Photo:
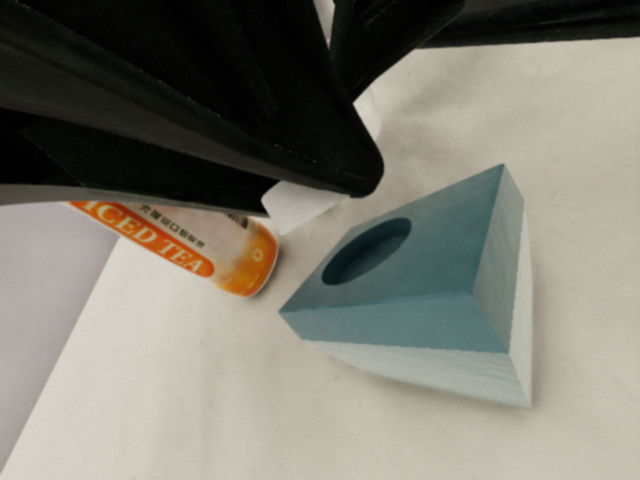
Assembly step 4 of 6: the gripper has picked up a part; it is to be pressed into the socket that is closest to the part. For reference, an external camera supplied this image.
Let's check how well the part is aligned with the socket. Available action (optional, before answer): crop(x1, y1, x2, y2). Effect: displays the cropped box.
crop(250, 120, 480, 350)
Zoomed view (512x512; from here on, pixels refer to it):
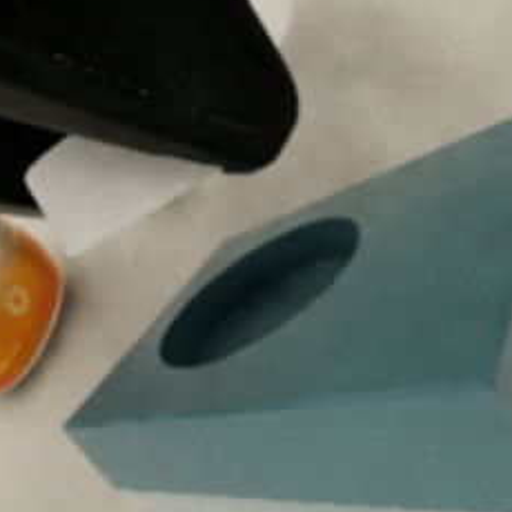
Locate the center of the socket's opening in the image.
(252, 288)
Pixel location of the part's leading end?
(162, 200)
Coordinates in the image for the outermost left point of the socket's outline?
(159, 354)
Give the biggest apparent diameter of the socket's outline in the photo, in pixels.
238 px
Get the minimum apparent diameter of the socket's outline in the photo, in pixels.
79 px
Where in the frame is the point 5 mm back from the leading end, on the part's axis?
(144, 168)
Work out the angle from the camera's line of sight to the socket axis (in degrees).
71°
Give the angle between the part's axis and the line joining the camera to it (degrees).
88°
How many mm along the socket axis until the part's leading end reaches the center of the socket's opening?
19.0 mm
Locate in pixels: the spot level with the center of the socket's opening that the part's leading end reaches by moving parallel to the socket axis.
(238, 304)
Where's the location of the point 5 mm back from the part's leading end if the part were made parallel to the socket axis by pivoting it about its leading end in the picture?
(141, 170)
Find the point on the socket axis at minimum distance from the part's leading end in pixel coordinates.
(178, 185)
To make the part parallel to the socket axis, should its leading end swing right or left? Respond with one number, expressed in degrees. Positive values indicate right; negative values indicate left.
5
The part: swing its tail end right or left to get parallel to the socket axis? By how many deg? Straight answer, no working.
left, 5°
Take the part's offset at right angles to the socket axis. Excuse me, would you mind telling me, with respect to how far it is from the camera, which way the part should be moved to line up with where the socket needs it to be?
Farther from the camera
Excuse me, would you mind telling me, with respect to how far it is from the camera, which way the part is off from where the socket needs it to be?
Too near the camera
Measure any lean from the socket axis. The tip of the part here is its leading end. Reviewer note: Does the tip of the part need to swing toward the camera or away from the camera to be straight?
The tip needs to swing 4° away from the camera.
